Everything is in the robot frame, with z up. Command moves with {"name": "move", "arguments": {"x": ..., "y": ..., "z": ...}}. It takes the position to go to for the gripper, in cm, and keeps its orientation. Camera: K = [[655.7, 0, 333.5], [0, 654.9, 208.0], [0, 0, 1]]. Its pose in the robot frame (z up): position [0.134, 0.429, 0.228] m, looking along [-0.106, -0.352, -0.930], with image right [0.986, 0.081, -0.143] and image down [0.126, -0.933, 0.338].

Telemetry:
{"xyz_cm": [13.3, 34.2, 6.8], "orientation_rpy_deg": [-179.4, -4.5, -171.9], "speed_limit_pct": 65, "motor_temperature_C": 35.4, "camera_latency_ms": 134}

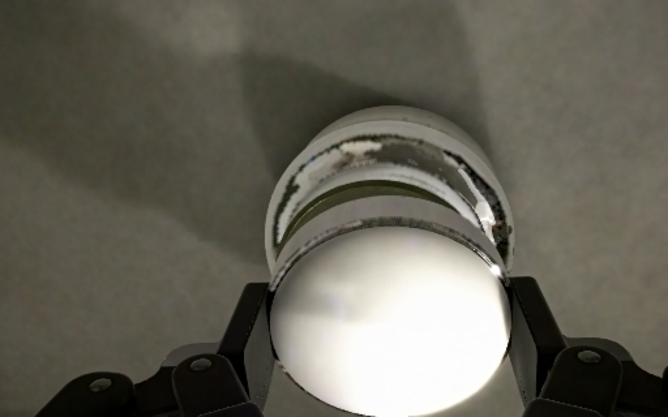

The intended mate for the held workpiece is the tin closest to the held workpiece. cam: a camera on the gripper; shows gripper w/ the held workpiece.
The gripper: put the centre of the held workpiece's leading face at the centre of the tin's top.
{"name": "move", "arguments": {"x": 13.0, "y": 34.2, "z": 6.0}}
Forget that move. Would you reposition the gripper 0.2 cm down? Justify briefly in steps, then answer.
Now at [13.3, 34.2, 6.8]
Move by [0.0, 0.0, -0.2]
x: 13.3 + 0.0 = 13.3
y: 34.2 + 0.0 = 34.2
z: 6.8 - 0.2 = 6.6
So: {"name": "move", "arguments": {"x": 13.3, "y": 34.2, "z": 6.6}}
